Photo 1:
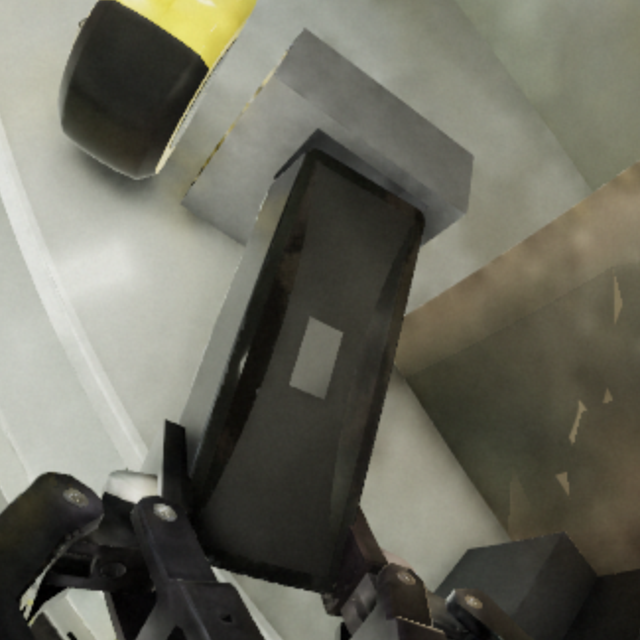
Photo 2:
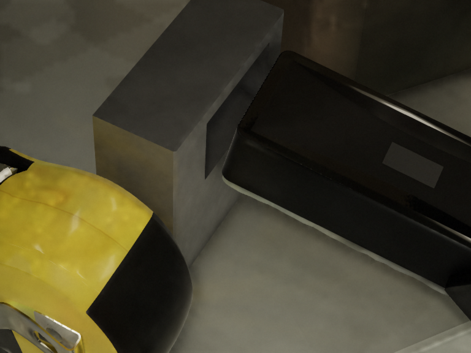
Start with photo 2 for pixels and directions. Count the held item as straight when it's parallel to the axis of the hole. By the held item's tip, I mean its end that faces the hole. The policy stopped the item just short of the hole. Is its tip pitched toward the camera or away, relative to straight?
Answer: Its tip is pitched toward the camera.

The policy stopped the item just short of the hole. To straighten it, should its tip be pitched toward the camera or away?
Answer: Its tip should be pitched away from the camera.

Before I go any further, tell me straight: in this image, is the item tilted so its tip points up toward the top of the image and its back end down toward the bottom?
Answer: Yes

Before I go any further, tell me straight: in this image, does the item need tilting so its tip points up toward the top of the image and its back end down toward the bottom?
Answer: No

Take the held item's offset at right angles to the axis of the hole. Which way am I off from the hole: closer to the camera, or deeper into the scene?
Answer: Closer to the camera.

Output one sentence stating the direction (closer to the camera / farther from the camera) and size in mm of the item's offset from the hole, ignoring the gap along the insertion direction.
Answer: The item is 3.5 mm closer to the camera.

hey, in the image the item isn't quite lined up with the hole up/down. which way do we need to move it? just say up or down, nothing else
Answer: down

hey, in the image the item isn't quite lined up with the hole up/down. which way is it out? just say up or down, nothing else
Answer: up
